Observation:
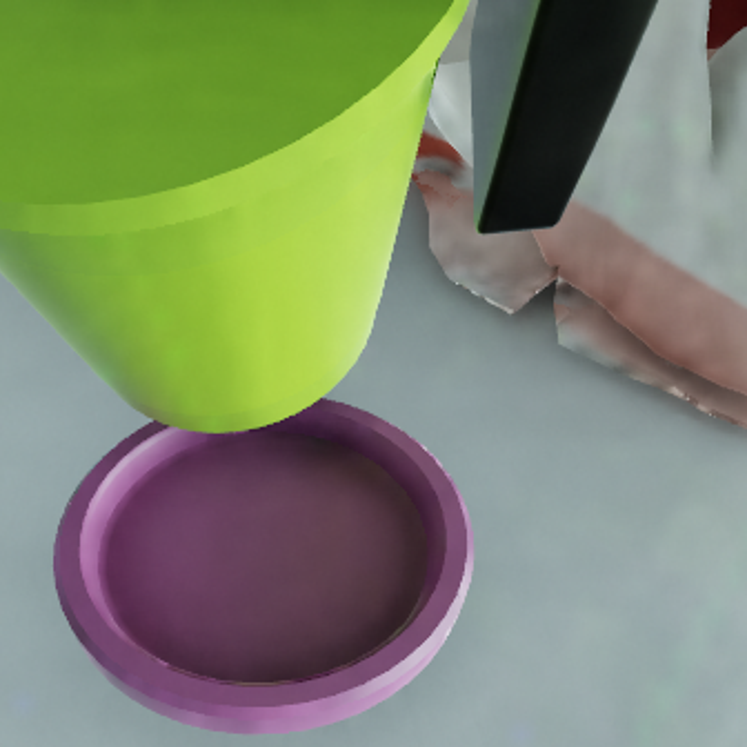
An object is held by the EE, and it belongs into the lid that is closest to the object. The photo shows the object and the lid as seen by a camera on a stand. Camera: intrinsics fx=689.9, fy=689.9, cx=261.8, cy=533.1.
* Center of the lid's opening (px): [260, 525]
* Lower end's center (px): [230, 310]
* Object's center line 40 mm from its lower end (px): [129, 16]
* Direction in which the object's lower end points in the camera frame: [0.14, 0.24, 0.96]
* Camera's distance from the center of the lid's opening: 8.4 cm
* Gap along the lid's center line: 11 mm
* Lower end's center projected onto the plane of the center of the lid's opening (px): [237, 376]
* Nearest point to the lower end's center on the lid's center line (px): [255, 465]

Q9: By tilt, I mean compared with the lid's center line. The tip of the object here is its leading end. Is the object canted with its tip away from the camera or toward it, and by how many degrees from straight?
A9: Tip away from the camera, 20.3°

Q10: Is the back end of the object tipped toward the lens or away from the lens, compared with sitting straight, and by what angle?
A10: Toward the lens, 20.3°

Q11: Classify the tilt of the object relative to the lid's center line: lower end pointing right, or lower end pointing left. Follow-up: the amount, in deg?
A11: Right, 7.4 degrees

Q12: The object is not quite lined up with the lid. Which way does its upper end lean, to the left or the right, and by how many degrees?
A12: To the left, 7.4°

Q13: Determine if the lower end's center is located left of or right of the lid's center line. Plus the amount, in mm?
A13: Left, 1 mm

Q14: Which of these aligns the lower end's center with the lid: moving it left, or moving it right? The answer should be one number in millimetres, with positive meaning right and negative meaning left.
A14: 1

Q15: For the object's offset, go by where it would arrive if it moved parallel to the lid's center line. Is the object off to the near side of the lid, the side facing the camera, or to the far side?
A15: far
